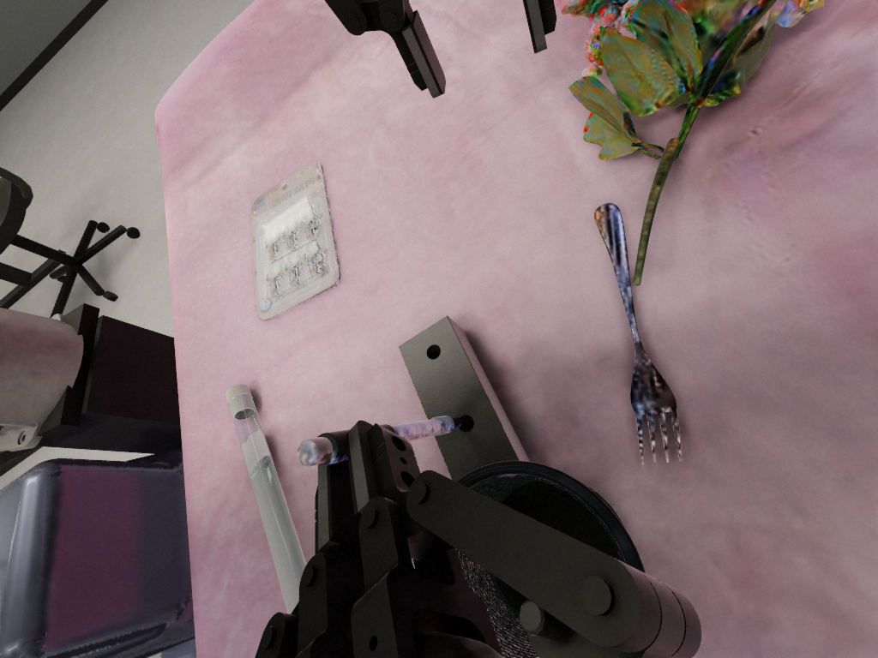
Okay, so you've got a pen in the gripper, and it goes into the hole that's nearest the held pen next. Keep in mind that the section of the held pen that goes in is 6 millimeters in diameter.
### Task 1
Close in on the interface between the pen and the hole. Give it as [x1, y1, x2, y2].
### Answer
[410, 360, 510, 460]
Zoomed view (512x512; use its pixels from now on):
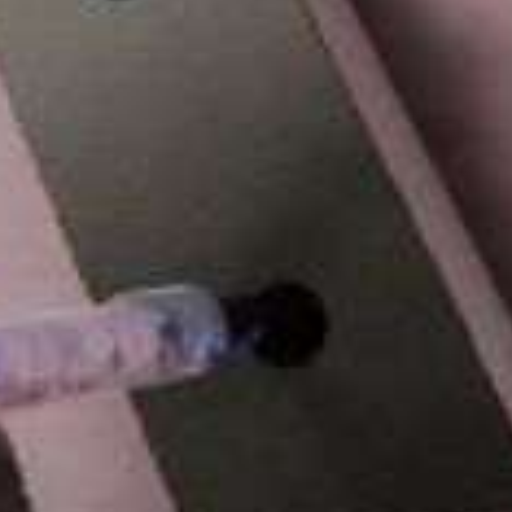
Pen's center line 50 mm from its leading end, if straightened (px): [64, 253]
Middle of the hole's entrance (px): [285, 324]
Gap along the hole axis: 1.9 mm
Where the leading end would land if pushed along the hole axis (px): [251, 319]

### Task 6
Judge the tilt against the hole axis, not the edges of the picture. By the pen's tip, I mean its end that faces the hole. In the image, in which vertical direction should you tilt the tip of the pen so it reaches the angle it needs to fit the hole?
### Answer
Down

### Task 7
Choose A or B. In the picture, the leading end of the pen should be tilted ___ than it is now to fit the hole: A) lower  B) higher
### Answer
A
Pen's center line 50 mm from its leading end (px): [78, 352]
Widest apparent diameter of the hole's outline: 90 px
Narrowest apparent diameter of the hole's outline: 81 px
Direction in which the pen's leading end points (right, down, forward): [0.39, 0.14, 0.91]
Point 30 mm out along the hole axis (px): [189, 289]
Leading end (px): [246, 317]

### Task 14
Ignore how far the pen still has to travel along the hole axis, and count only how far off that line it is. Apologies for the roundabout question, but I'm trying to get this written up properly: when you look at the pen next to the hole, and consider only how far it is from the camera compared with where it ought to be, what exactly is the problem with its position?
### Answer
It's too far from the camera

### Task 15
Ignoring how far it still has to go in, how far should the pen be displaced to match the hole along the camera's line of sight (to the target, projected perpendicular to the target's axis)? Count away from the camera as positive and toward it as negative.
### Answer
-4.6 mm

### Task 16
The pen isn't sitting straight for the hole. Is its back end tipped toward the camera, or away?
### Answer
Toward

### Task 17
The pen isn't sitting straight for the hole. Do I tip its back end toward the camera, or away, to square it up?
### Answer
Away
